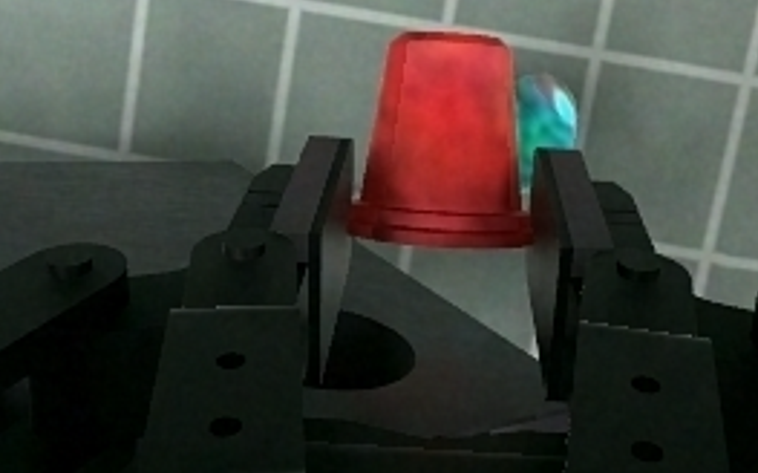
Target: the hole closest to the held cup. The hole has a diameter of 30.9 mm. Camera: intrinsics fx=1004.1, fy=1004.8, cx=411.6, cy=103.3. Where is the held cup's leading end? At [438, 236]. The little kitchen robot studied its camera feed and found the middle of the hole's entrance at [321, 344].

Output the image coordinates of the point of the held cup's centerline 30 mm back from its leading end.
[450, 46]
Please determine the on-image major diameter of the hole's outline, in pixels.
192 px
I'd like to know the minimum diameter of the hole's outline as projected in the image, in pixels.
82 px
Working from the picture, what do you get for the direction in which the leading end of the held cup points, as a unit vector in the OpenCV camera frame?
[-0.06, 1.00, -0.02]
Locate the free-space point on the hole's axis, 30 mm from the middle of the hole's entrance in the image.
[350, 166]
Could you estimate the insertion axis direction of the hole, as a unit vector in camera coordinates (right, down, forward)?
[-0.17, 0.97, 0.18]
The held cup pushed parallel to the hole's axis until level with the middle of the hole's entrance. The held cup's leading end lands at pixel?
[416, 360]
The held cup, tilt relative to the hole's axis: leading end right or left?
Right
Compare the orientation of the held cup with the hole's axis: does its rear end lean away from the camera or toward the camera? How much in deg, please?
Away, 11°
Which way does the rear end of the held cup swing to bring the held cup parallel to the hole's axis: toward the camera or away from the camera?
Toward
